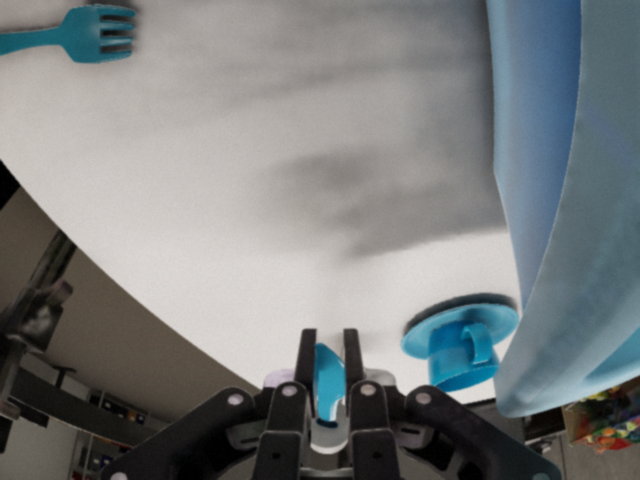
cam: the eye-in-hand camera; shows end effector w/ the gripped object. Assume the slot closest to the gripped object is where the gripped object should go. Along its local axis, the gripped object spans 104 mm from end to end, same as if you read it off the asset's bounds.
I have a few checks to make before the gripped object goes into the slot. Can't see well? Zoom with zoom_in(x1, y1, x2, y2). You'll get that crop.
zoom_in(260, 360, 360, 460)
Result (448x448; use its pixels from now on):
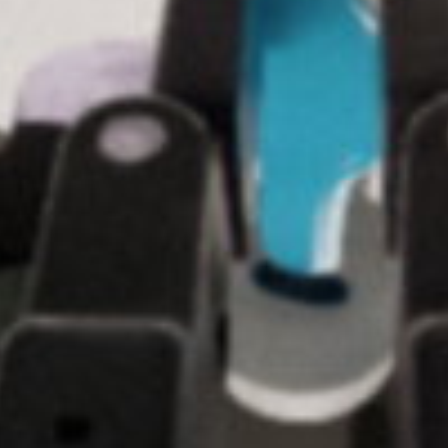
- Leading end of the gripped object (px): (301, 267)
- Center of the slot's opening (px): (300, 283)
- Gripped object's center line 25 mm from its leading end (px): (303, 216)
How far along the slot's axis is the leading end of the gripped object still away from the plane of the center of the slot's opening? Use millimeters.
Can't tell exactly when looking along the axis: probably 0 to 23 mm. A side view would settle it.
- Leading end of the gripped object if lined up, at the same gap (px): (299, 278)
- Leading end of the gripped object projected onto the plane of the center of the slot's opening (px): (301, 272)
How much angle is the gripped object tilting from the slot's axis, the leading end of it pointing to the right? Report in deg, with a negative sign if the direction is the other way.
-1.2
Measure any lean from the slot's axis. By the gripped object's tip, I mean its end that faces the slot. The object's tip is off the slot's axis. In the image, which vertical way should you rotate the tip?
Up
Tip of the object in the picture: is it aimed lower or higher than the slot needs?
lower
